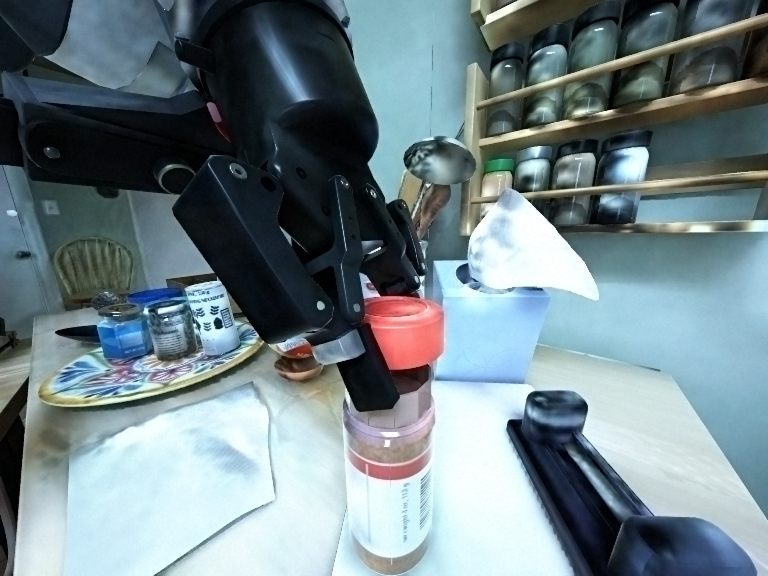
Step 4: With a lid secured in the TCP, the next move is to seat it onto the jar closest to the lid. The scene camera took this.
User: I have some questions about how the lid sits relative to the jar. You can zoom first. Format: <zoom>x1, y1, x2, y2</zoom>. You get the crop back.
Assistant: <zoom>310, 250, 470, 410</zoom>
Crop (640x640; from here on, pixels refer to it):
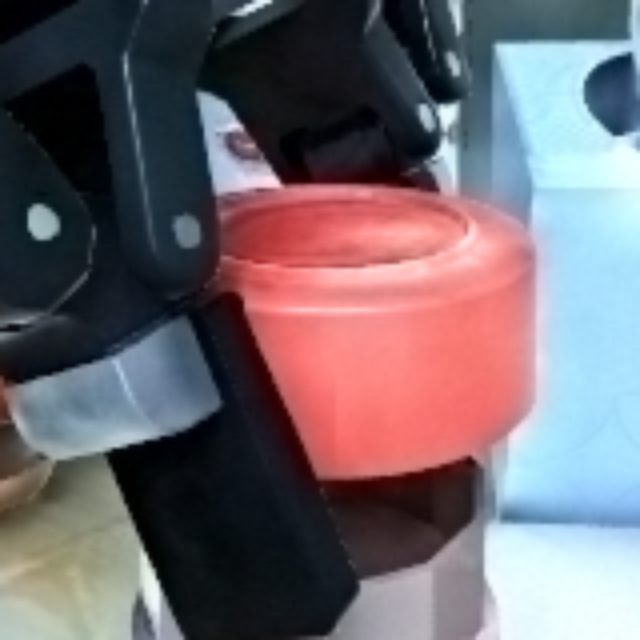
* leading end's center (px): (329, 371)
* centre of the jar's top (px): (313, 480)
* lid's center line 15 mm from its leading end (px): (328, 266)
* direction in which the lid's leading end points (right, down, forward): [0.01, 0.98, 0.22]
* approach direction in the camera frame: [0.02, 0.97, 0.23]
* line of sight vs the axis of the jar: 59°
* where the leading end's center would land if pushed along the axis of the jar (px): (330, 481)
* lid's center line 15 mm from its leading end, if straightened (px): (328, 266)
